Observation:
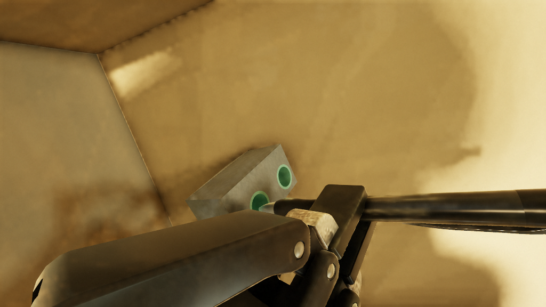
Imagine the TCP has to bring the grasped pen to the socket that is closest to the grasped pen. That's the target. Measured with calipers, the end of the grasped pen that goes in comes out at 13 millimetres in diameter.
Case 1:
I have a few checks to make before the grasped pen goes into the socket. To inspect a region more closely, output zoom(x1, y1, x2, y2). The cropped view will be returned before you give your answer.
zoom(200, 160, 320, 280)
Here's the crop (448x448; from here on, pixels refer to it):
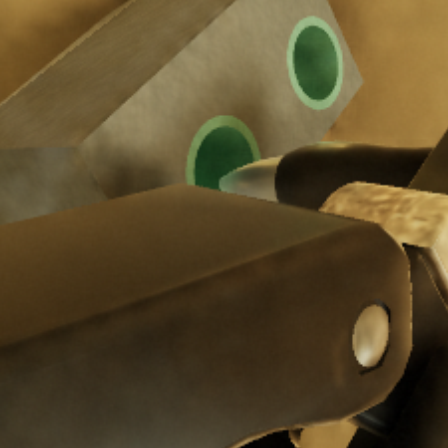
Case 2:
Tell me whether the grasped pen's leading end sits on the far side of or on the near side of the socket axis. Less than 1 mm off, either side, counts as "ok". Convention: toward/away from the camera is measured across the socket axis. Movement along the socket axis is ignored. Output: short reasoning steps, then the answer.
Leading end at (222, 184), socket at (225, 171)
Gap along the axis ≈ 5.8 mm
Pushed straight in, it lands at (199, 183)
Its miss has a component of 25.7 px to the near side
Scale that way ≈ 3.65 px/mm
Offset = 25.7 / 3.65 = 7.0 mm
Answer: near side
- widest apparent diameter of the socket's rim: 92 px
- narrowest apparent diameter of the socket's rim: 61 px
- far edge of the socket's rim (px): (255, 171)
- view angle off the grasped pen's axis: 47°
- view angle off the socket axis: 47°
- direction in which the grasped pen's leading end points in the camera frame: [-0.77, 0.17, 0.62]
